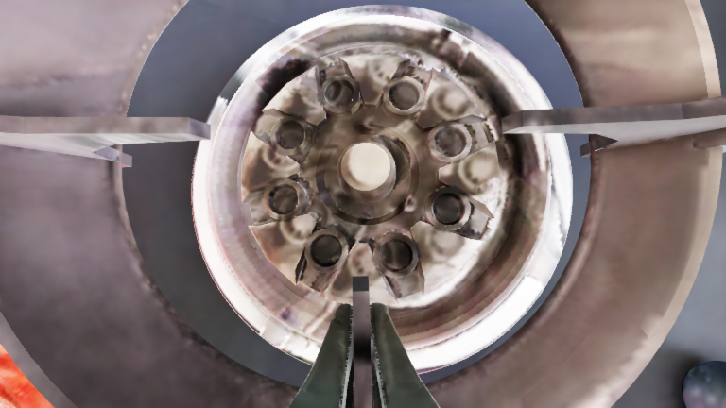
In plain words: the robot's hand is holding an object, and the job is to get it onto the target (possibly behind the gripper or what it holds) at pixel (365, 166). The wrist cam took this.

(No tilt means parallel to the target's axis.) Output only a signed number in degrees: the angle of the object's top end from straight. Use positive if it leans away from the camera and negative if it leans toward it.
-6

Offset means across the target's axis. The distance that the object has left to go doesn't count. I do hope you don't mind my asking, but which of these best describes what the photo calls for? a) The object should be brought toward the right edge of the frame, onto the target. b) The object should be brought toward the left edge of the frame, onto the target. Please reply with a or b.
a

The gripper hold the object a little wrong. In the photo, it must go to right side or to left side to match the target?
Right side

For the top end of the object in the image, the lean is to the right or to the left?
right

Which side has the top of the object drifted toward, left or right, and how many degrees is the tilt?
Right, 3°
